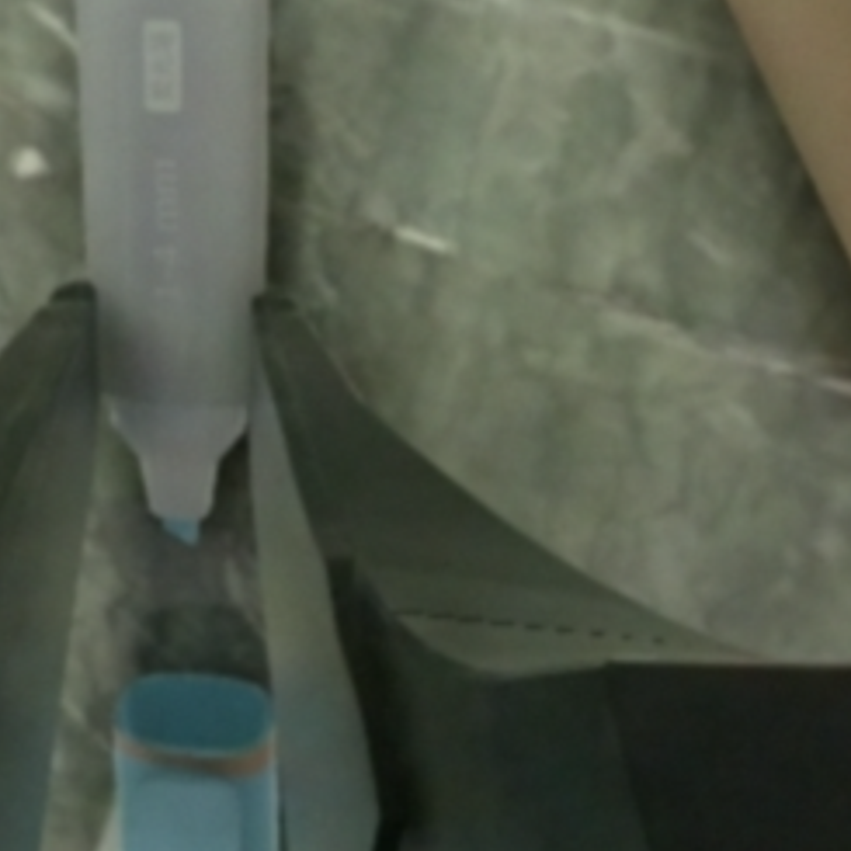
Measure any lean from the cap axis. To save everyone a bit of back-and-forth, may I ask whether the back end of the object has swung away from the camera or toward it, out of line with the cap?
Toward
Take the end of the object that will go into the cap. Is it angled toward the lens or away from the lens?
Away from the lens
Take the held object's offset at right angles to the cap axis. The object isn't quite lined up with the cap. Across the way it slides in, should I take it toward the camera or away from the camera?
toward
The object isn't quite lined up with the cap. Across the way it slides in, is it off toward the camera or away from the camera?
away
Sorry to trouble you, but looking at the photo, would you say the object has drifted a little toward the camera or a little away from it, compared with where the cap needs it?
away
